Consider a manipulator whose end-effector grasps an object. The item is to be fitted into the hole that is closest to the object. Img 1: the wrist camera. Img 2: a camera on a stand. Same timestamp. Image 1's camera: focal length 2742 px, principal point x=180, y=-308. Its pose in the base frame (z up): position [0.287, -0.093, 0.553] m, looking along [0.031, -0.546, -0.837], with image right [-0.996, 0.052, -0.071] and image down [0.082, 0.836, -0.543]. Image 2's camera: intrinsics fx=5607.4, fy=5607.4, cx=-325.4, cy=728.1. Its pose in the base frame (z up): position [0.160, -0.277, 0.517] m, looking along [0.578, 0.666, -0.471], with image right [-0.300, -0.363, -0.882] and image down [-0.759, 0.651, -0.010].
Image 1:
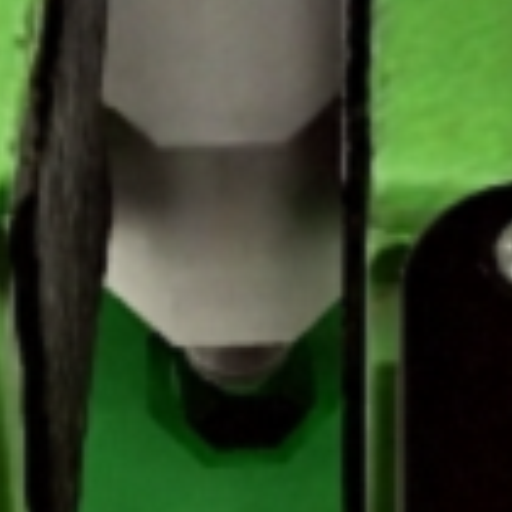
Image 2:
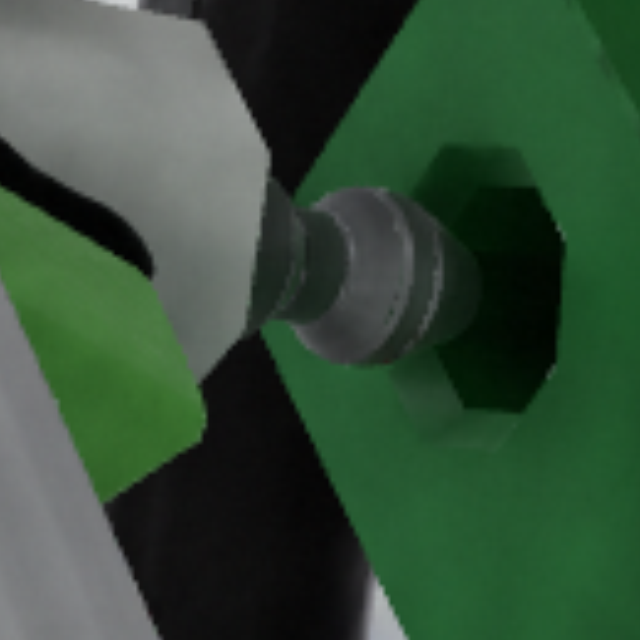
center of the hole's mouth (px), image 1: x=242, y=371
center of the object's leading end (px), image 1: x=239, y=367
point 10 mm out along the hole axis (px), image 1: x=233, y=315
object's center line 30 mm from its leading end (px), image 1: x=224, y=100
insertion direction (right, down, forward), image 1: [0.07, 0.54, 0.84]
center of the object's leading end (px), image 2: x=452, y=292
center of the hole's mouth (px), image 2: x=469, y=297
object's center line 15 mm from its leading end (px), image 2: x=167, y=241
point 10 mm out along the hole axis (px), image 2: x=259, y=285
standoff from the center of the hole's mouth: 1 mm
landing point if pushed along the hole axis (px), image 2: x=468, y=293
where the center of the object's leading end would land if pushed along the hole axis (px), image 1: x=240, y=371
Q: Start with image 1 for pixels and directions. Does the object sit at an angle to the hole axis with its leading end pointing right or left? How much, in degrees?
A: left, 3 degrees
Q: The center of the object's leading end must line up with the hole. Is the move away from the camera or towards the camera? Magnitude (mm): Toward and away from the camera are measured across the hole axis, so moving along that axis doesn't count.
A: 0 mm
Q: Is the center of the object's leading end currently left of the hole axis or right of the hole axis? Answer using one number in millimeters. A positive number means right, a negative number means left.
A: 0
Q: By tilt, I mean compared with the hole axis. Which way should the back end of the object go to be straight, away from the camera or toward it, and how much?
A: Toward the camera, 9 degrees.
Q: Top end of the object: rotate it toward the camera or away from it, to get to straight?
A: Toward
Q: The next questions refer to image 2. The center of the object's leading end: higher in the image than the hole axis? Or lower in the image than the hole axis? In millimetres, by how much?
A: 0 mm
